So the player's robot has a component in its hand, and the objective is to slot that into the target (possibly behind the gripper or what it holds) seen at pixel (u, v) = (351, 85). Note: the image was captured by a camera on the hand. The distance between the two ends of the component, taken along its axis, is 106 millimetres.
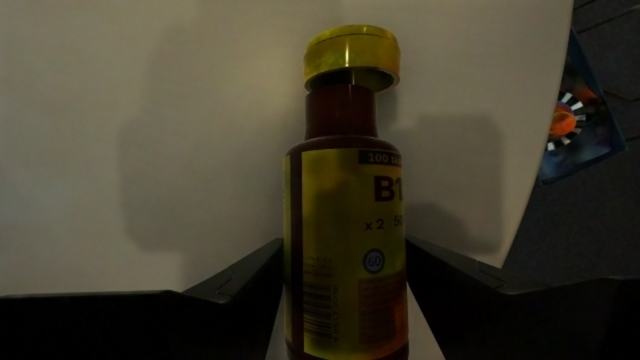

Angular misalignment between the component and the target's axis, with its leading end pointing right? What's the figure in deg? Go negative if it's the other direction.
0

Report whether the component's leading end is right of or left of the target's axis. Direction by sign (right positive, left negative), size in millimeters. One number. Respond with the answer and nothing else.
-4.9

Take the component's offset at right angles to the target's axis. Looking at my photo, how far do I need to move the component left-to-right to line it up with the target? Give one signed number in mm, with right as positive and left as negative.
+4.9 mm

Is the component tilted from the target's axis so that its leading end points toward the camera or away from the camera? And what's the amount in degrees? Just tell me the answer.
away, 7°

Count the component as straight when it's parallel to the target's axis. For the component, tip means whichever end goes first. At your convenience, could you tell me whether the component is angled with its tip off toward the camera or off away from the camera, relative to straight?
Away

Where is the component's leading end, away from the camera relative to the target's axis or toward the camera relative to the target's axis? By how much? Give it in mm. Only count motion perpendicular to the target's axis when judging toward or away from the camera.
away, 3.4 mm

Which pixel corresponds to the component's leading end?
[340, 100]

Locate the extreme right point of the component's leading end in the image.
[376, 98]

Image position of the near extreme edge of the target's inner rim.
[351, 68]

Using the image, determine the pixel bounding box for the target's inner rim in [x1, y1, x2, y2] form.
[309, 68, 393, 97]

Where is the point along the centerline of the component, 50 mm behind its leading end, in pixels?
[342, 214]

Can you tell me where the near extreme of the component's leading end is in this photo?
[338, 84]

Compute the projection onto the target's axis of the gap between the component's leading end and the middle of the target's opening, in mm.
5.0 mm

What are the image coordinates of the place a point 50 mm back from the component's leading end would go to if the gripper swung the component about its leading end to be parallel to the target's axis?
[342, 212]

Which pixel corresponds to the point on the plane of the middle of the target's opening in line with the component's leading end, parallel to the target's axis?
[339, 88]

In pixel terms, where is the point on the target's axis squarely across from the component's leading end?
[351, 97]

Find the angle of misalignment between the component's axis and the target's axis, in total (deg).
7°
